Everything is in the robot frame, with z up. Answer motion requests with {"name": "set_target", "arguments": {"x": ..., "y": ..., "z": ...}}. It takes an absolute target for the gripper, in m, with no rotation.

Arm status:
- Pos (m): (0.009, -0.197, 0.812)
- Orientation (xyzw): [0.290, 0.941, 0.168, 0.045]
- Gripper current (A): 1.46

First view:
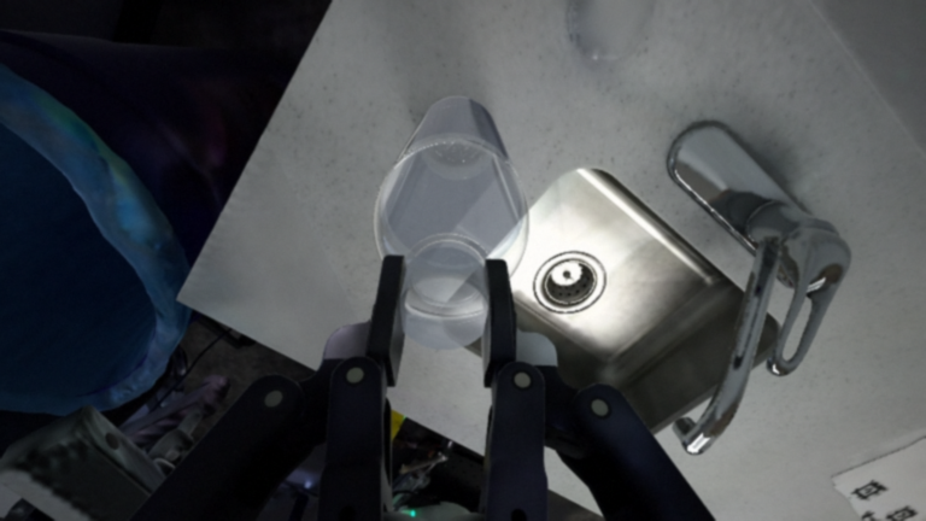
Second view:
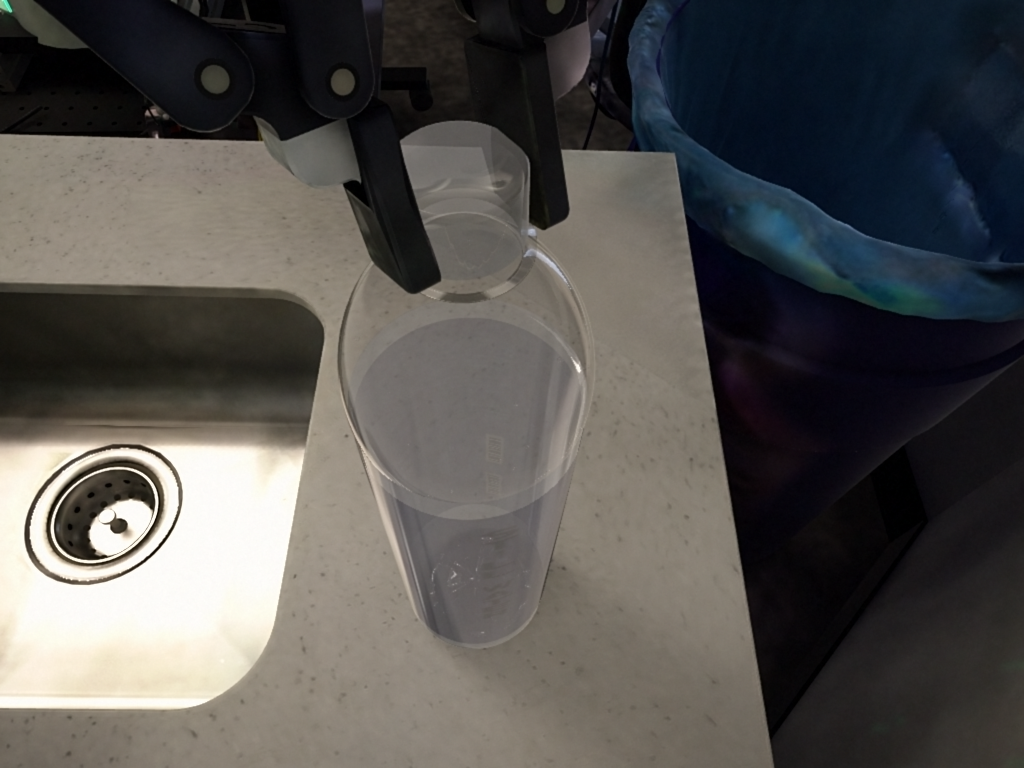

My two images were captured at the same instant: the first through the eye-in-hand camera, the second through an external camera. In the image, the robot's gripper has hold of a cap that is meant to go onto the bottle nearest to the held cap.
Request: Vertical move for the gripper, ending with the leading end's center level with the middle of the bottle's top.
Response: {"name": "set_target", "arguments": {"x": 0.009, "y": -0.197, "z": 0.811}}
